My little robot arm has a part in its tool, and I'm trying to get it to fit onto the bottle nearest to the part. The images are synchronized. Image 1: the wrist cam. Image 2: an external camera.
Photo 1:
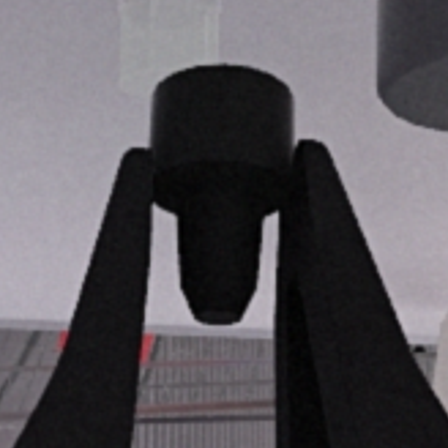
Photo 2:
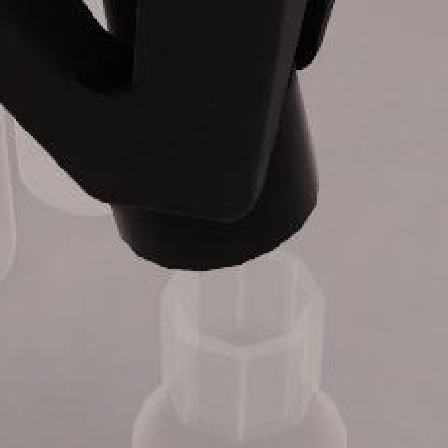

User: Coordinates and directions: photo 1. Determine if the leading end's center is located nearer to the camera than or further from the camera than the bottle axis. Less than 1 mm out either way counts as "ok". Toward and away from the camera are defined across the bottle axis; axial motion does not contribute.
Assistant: Nearer
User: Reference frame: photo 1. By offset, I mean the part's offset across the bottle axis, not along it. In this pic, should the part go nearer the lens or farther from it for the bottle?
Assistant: Farther
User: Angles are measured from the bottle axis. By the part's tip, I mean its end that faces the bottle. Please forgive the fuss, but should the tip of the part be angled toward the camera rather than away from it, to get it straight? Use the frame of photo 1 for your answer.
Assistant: Yes
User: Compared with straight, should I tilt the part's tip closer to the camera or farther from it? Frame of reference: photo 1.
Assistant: Closer to the camera.
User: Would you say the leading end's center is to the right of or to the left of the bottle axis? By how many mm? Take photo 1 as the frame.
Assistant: Right, 7 mm
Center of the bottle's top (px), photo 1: [168, 85]
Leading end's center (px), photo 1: [222, 100]
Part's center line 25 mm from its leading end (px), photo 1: [221, 285]
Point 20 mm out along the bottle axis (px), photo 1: [165, 231]
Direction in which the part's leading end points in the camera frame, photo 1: [0.02, -0.89, 0.46]
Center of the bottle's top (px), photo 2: [242, 296]
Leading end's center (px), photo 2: [217, 198]
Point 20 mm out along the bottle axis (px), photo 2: [245, 121]
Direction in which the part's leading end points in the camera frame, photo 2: [0.20, 0.80, 0.56]
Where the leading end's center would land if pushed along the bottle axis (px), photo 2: [216, 227]
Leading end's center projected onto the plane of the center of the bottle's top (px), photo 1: [222, 74]
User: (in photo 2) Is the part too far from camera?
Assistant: Yes
